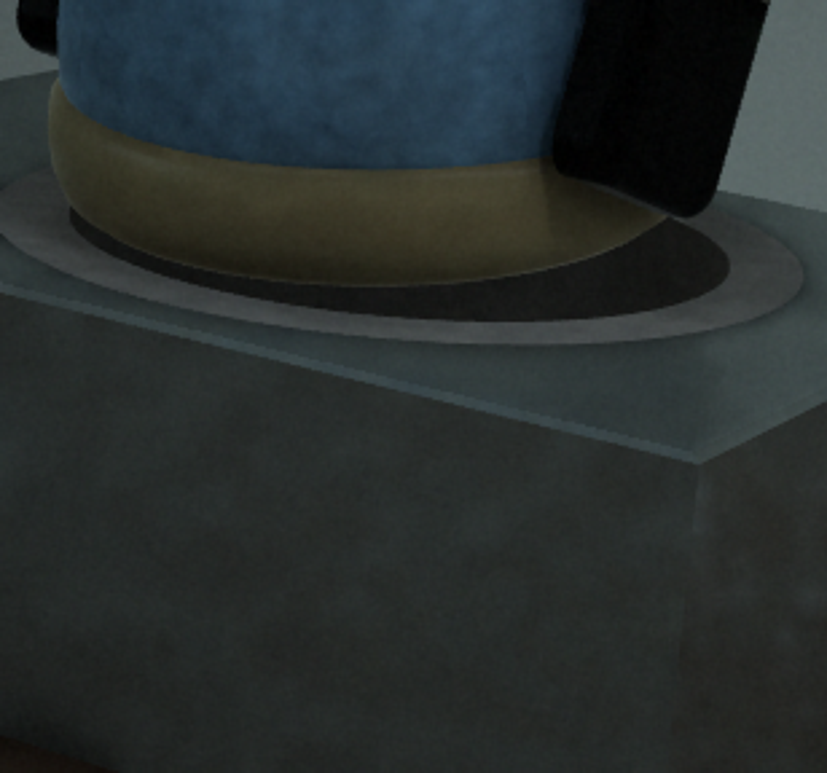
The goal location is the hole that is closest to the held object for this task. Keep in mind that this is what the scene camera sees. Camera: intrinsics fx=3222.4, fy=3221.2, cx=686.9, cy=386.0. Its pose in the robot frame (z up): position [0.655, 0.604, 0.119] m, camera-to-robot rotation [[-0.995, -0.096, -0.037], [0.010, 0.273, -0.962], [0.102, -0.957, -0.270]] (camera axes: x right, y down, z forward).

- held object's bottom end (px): [377, 187]
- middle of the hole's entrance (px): [403, 232]
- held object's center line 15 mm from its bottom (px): [376, 43]
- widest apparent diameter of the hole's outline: 660 px
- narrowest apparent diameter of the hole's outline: 155 px
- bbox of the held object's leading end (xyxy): [64, 99, 686, 292]
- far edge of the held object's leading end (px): [383, 99]
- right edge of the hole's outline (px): [729, 260]
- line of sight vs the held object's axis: 72°
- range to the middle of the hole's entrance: 32.7 cm
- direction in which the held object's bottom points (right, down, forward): [-0.03, 0.93, 0.37]
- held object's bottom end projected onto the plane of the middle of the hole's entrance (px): [374, 225]
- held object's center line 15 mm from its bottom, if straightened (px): [388, 41]
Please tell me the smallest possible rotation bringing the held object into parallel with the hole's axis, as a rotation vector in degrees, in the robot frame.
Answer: [6, -4, 0]
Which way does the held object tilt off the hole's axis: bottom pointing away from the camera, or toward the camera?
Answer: away
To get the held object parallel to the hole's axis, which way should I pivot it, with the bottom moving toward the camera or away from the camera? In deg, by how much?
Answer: toward, 5°
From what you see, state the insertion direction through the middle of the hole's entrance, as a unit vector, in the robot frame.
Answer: [0.00, 0.00, -1.00]
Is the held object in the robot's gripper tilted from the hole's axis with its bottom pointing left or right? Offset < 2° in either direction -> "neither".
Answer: right
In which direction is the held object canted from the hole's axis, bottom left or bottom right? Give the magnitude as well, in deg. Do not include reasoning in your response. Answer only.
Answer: right, 5°
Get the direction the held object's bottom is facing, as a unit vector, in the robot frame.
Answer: [-0.07, -0.10, -0.99]
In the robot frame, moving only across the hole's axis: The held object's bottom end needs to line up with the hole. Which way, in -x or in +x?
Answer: -x
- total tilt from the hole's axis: 7°
